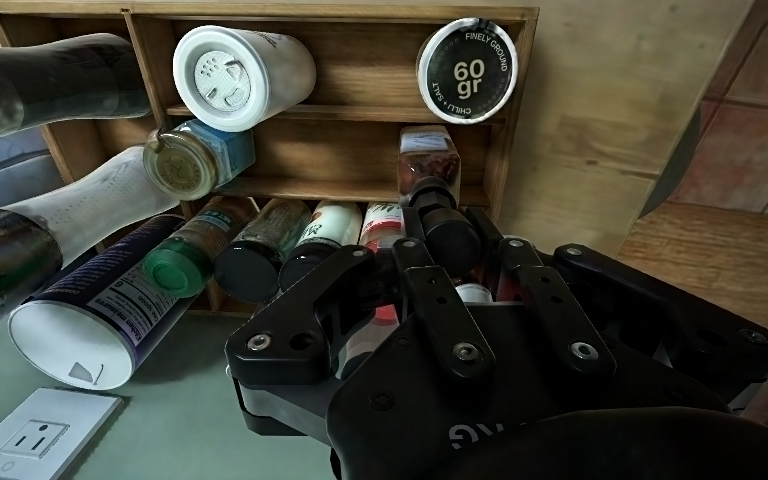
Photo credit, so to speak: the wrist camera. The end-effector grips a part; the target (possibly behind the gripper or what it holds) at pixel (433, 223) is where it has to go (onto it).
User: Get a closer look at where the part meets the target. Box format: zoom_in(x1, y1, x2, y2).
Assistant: zoom_in(390, 190, 490, 290)
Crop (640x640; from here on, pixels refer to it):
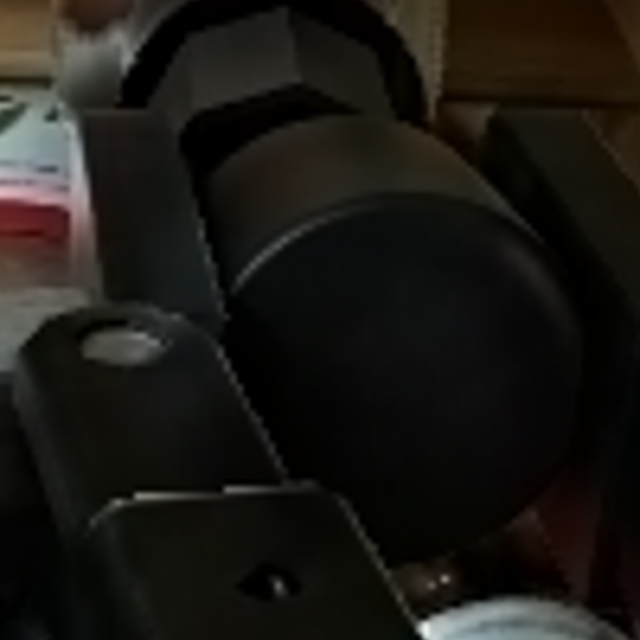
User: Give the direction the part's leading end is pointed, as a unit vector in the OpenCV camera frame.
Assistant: [-0.03, -0.36, 0.93]
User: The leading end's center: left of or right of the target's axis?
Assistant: Right
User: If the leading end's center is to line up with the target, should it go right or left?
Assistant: Left
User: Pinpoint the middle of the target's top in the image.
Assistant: (279, 212)
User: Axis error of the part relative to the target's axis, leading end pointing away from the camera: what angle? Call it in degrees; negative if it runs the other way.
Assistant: 6.6
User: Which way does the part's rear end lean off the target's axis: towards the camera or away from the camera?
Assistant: Towards
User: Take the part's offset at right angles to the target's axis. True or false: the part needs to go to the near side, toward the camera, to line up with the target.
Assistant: True
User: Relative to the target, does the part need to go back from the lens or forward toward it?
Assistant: Forward toward the lens, 2.1 mm.
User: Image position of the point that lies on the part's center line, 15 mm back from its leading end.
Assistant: (377, 361)
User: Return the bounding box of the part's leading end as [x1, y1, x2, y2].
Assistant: [160, 114, 510, 444]
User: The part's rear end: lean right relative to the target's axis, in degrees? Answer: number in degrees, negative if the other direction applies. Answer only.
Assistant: 7.0
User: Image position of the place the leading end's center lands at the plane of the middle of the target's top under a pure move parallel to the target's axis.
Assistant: (324, 228)
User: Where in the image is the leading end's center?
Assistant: (334, 284)
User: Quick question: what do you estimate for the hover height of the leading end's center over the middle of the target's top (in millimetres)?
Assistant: 9.1
